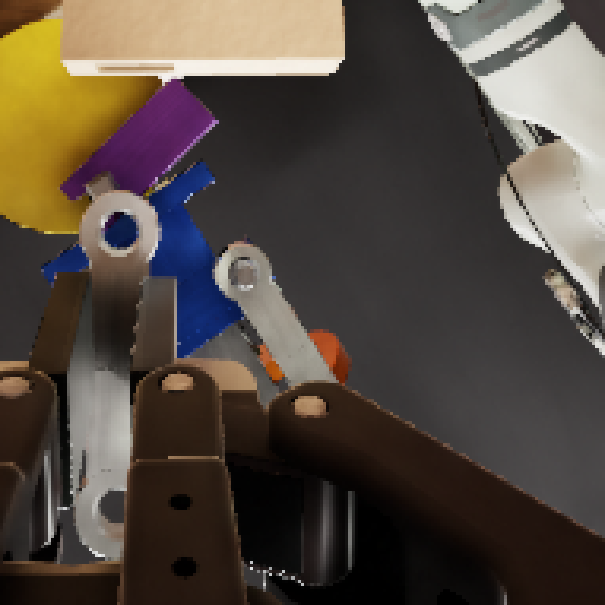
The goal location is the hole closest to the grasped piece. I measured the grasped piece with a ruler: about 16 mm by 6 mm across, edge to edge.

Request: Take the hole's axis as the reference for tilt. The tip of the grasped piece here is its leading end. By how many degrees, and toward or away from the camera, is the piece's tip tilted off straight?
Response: 6 degrees, toward the camera.

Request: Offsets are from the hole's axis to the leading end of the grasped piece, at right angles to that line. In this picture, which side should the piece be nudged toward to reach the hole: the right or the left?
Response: It should be nudged toward the right.

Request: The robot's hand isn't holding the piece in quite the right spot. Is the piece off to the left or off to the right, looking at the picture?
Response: It's off to the left.

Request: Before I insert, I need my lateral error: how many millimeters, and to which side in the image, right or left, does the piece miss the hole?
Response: 2.8 mm, left
